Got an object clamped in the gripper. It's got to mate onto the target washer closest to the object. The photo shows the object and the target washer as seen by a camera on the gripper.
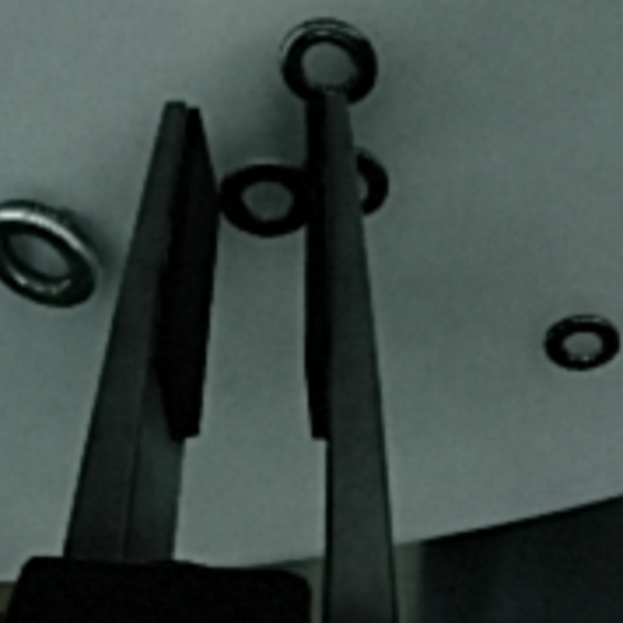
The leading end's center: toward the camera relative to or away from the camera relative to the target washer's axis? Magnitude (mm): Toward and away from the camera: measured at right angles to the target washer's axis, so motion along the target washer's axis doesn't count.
2.6 mm toward

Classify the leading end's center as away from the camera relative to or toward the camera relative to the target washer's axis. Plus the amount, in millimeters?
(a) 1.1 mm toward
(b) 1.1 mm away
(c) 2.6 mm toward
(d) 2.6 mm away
c

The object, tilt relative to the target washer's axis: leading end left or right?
Left

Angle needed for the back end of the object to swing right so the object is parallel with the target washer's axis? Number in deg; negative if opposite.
-11

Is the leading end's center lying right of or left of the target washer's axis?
Left
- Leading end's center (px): (267, 195)
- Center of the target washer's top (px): (343, 185)
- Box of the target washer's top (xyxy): [299, 147, 387, 219]
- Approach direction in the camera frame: [0.28, -0.64, 0.72]
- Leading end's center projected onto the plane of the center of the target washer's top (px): (282, 155)
